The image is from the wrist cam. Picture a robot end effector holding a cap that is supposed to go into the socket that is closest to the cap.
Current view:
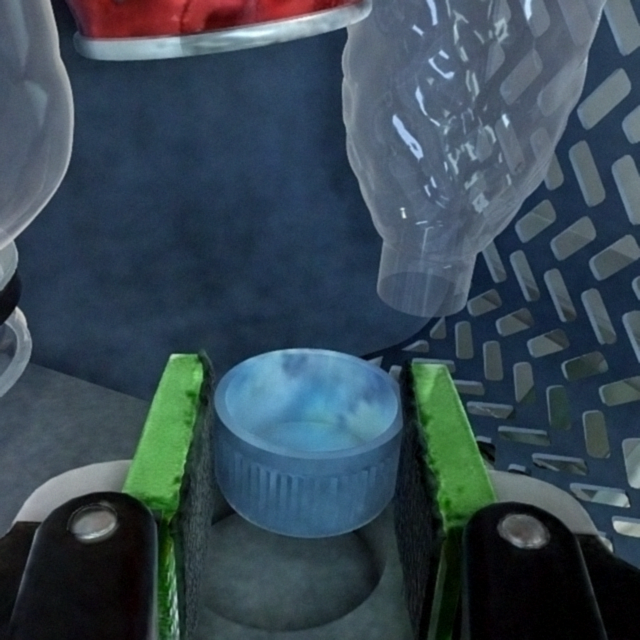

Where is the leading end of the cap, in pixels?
(306, 477)

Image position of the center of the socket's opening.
(282, 538)

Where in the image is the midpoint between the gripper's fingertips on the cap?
(308, 414)

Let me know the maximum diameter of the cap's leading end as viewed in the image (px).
176

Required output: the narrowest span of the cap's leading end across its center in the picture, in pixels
118

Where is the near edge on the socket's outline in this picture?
(274, 631)

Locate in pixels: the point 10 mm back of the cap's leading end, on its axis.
(309, 429)

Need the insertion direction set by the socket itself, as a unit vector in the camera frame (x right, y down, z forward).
[-0.07, 0.87, 0.48]

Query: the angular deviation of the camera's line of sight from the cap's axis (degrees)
49

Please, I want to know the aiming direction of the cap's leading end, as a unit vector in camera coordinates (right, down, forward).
[-0.06, 0.88, 0.47]

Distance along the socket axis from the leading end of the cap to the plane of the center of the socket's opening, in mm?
8.2 mm

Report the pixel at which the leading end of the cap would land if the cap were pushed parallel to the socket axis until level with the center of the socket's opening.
(303, 513)

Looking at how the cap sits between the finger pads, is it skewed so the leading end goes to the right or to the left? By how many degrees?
1 deg left

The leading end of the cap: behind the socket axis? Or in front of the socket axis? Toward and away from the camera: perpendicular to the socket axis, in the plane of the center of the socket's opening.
Behind

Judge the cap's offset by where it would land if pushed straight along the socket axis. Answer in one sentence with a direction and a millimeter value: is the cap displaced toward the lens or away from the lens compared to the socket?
It is displaced 6.0 mm away from the lens.

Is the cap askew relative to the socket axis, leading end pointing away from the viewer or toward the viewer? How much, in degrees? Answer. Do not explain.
1 deg toward
